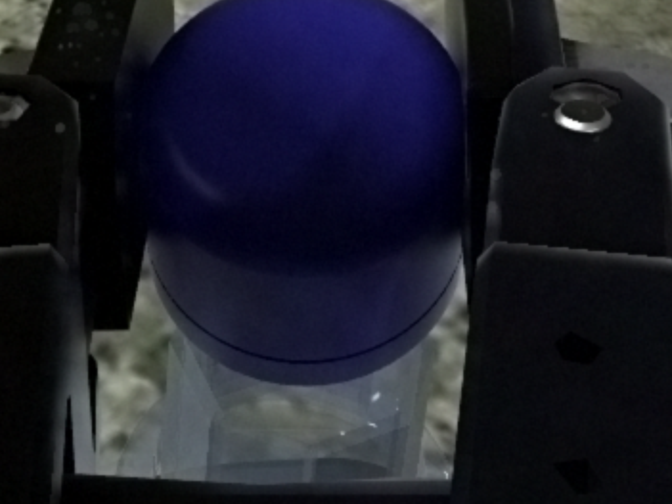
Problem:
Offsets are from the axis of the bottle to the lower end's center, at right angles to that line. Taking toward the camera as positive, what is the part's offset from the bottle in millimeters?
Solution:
-7.3 mm

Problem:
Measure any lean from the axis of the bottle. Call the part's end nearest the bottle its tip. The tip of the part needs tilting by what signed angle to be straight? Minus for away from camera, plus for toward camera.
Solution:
+14°

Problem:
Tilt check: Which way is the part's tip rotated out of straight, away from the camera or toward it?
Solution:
The tip is rotated 14° away from the camera.

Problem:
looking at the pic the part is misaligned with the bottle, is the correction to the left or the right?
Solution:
to the right

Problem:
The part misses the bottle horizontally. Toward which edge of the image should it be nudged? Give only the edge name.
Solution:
right

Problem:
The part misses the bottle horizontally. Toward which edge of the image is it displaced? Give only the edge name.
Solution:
left

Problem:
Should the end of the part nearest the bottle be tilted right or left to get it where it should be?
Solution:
left

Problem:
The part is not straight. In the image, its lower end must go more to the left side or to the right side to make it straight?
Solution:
left
